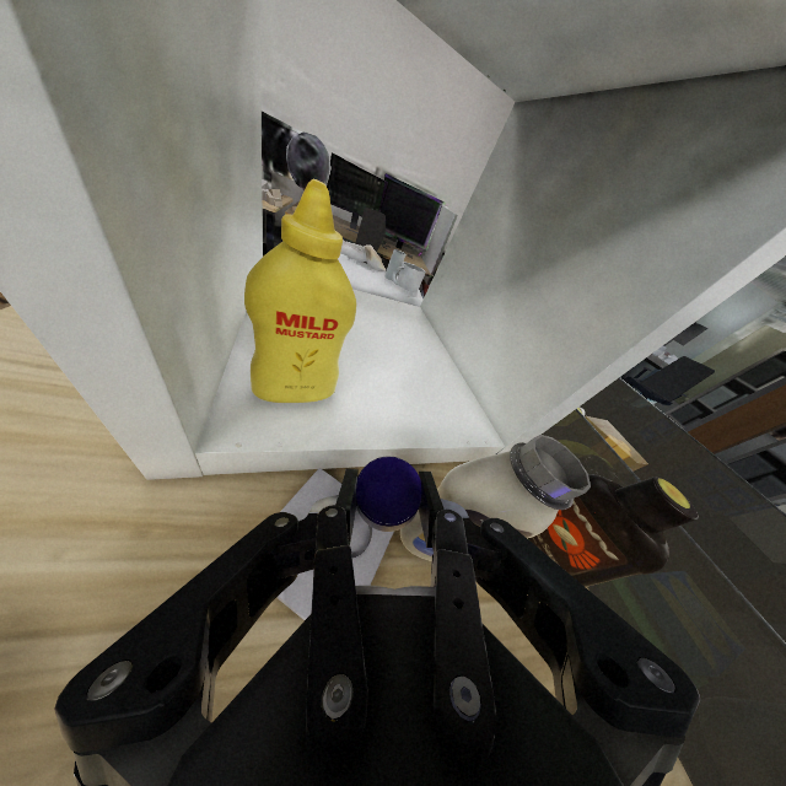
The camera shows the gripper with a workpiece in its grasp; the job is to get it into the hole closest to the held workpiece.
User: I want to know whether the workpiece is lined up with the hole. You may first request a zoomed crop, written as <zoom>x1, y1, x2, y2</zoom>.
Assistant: <zoom>280, 450, 460, 630</zoom>
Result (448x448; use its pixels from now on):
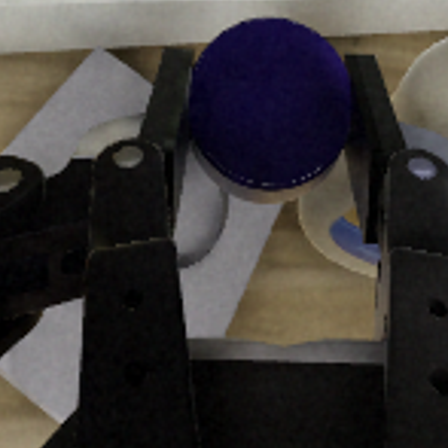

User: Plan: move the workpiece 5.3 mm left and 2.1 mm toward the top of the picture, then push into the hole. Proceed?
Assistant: No. Tilt the workpiece's top 16° right and 6° toward the top of the picture, pivoting on its lower end. Then make that move, and guide it straight in.

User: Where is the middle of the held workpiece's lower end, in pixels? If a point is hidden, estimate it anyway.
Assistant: (267, 113)

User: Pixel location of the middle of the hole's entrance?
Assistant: (172, 199)

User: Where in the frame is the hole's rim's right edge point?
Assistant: (228, 206)

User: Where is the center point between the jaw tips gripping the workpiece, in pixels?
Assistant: (268, 82)

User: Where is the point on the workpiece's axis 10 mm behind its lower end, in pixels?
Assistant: (270, 100)

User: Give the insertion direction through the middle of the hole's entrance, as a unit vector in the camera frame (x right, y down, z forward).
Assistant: [-0.35, 0.68, 0.65]

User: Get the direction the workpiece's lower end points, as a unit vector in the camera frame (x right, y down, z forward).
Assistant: [-0.07, 0.65, 0.76]

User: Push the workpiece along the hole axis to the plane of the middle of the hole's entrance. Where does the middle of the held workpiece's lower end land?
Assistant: (186, 208)
